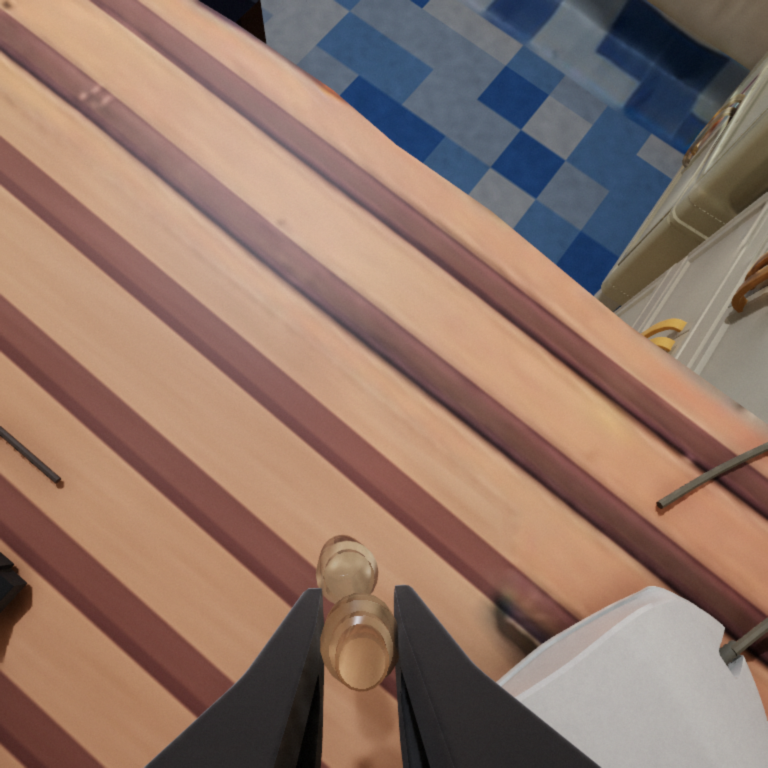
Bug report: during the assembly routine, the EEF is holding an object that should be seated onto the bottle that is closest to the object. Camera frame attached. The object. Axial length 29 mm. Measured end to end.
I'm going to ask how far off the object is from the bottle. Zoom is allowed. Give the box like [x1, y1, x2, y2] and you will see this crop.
[170, 498, 440, 768]
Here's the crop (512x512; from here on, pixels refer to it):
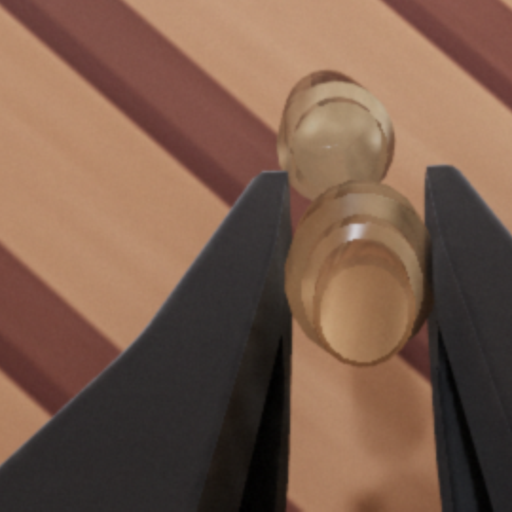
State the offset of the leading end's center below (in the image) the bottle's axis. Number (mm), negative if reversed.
+9.3
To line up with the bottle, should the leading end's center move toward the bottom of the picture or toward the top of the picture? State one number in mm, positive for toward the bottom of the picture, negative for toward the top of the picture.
-9.3
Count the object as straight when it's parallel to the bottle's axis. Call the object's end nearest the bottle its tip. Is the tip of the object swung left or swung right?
It's swung right.
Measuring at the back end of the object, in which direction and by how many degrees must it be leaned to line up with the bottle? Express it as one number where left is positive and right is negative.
-2°
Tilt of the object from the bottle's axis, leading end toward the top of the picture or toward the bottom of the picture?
down
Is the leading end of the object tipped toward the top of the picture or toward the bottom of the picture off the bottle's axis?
down
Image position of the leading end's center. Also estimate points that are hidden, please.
[360, 252]
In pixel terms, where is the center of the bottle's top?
[339, 152]
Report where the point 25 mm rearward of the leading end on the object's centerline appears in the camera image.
[362, 302]
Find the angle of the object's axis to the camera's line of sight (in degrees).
8°
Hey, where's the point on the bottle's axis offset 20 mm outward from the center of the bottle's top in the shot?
[345, 173]
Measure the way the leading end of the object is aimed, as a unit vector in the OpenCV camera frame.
[-0.05, 0.26, 0.96]
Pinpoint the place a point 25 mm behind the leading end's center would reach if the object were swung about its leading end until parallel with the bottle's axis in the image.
[374, 311]
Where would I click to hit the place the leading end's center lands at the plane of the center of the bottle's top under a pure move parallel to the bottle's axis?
[358, 243]
